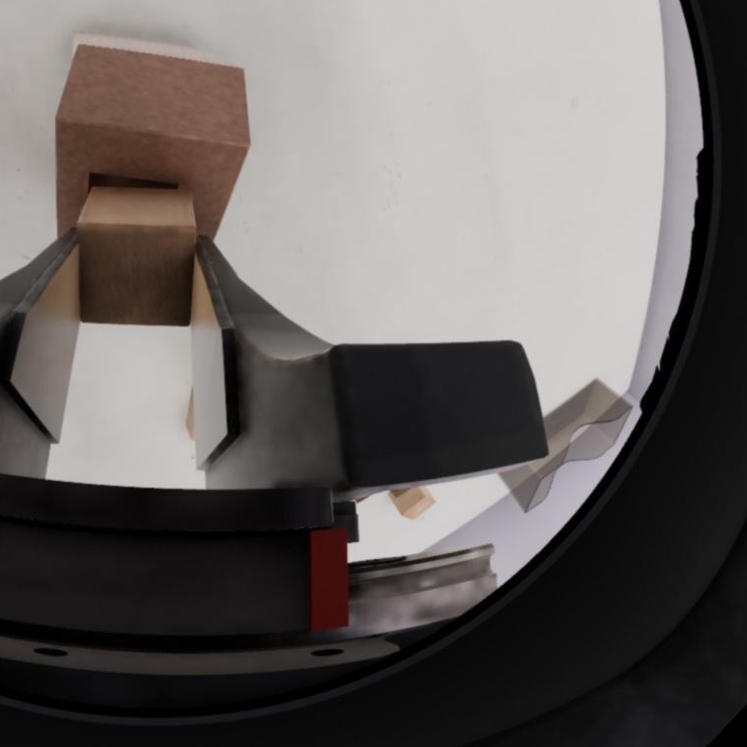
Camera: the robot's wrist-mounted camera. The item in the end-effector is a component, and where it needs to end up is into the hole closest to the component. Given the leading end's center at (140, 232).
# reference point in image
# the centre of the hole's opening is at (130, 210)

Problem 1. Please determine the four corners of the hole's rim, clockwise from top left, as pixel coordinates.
(83, 171), (188, 185), (171, 243), (80, 231)
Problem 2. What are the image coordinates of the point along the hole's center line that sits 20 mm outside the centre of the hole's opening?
(124, 262)
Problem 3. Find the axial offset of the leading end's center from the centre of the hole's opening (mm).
8.8
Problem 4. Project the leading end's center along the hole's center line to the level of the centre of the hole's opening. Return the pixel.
(142, 210)
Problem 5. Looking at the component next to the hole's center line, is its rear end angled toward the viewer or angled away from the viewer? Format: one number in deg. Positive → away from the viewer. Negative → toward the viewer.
-31.1
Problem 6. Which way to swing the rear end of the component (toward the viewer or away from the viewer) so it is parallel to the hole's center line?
Away
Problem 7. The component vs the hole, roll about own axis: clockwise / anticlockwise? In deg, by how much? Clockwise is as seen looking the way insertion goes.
7.3° anticlockwise
